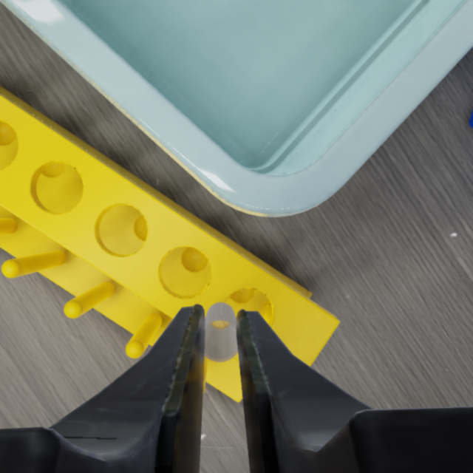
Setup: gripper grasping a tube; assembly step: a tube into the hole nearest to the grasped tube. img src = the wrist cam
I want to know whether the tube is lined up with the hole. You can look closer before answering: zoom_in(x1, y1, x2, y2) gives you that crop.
zoom_in(130, 210, 300, 380)
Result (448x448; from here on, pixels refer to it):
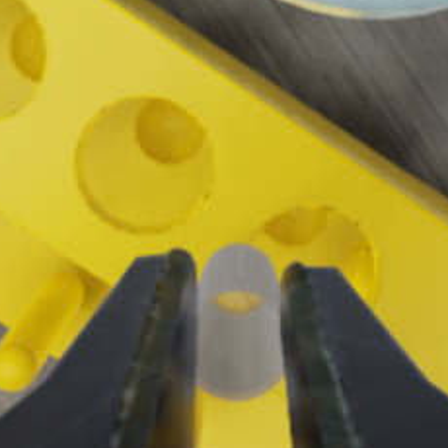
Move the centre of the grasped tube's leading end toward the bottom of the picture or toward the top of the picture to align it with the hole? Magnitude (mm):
down, 0.3 mm
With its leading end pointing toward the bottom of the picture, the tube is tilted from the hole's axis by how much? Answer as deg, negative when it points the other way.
5
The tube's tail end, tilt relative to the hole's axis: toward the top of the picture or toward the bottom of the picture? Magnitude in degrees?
up, 5 degrees
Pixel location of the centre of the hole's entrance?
(311, 275)
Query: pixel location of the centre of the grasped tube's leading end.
(239, 277)
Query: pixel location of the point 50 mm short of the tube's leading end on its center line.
(237, 314)
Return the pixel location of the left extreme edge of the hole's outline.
(243, 275)
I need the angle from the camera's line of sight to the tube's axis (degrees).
5 degrees
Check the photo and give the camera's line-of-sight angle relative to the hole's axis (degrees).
10 degrees
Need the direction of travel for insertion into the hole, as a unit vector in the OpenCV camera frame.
[-0.03, -0.03, 1.00]
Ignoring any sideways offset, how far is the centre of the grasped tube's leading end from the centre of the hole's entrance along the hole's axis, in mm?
Can't tell exactly when looking along the axis: about 0 to 16 mm. A side view would settle it.
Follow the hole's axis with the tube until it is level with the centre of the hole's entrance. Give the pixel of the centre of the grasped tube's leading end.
(239, 273)
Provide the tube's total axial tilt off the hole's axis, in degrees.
5 degrees
